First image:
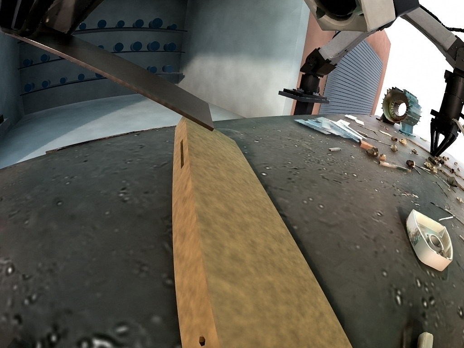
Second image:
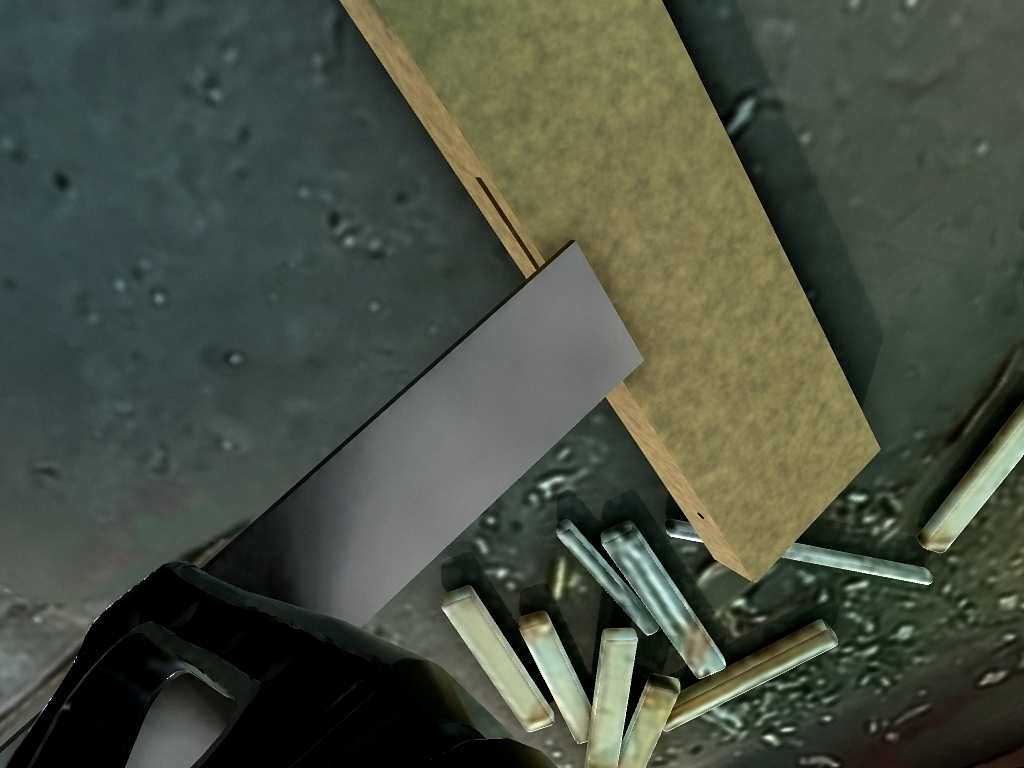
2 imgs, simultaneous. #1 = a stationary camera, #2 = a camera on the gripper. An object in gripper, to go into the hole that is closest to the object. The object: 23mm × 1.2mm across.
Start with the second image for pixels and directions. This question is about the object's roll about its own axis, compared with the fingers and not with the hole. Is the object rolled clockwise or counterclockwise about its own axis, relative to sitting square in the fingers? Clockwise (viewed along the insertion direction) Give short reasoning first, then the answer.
Across its leading end, its midline runs from (573, 239) to (642, 359)
Square in the fingers, that would run from (569, 238) to (646, 360)
So it's rolled about 5° clockwise
Answer: Clockwise
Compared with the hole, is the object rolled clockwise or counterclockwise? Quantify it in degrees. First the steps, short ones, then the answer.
Across its leading end, its midline runs from (573, 239) to (642, 359)
Matched to the hole, that would run from (568, 238) to (647, 361)
So it's rolled about 6° clockwise
Answer: Clockwise, 6°
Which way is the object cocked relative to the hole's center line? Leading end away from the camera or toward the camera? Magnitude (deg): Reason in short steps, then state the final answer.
If it were straight, the object would be seen about 70° from end-on
It's seen about 71° from end-on
Its rear end leans 71 - 70 = 1° away from the camera, so its leading end points toward the camera
Answer: Toward, 1°
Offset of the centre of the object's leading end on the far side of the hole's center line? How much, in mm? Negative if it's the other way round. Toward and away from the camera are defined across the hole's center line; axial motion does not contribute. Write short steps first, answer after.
The second image: leading end at (609, 302), hole at (519, 240)
The first image: leading end at (210, 115), hole at (181, 152)
Let g be the gap along the axis, d the offset away from the second image's camera, and s the offset downward in the second image
s ≈ 15.7 mm
In the second image it looks -4.0 mm out along the axis: 0.95 g + 0.32 d - 0.02 s = -4.0
In the first image it looks -14.9 mm across the axis (down is positive): 1.0 d - 0.04 s = -14.9
Solving: g = 0.9 mm, d = -14.3 mm
Answer: -14.3
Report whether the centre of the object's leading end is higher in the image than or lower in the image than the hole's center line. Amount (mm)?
Lower, 15.7 mm
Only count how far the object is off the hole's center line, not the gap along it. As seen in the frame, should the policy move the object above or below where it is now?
Above
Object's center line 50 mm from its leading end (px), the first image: (78, 49)
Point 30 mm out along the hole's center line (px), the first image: (114, 117)
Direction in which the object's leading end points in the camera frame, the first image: [0.79, 0.38, 0.48]
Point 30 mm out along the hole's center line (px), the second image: (374, 367)
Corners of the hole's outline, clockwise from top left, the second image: (474, 177), (480, 177), (560, 299), (554, 297)
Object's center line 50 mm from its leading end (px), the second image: (339, 550)
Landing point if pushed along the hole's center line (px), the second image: (614, 298)
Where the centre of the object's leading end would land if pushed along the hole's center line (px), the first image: (212, 116)
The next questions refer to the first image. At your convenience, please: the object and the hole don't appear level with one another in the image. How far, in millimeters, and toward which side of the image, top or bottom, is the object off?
Toward the top, 16.4 mm
